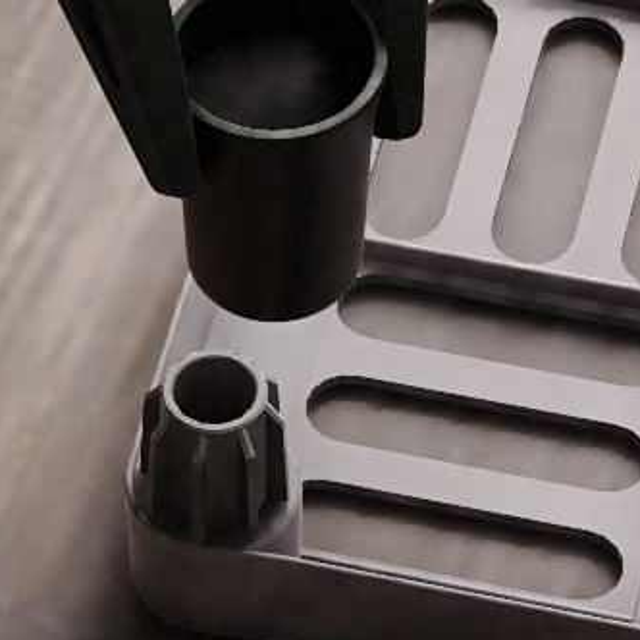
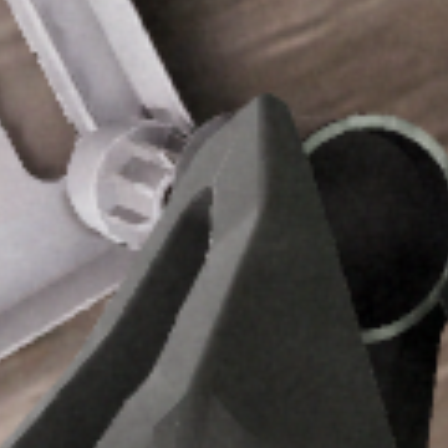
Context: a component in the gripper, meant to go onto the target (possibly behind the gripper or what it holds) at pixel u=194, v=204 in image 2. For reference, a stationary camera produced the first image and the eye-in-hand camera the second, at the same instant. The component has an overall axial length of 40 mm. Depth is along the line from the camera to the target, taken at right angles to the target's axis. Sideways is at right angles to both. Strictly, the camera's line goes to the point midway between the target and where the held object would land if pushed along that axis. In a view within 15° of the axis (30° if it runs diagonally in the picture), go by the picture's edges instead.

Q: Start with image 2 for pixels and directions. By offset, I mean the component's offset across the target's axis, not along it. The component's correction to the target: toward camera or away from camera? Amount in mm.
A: Away from camera, 6 mm.
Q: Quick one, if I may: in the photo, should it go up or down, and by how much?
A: Down, 6 mm
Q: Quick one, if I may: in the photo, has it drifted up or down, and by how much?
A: Up, 6 mm
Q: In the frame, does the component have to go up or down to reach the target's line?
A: It has to go down in the frame.
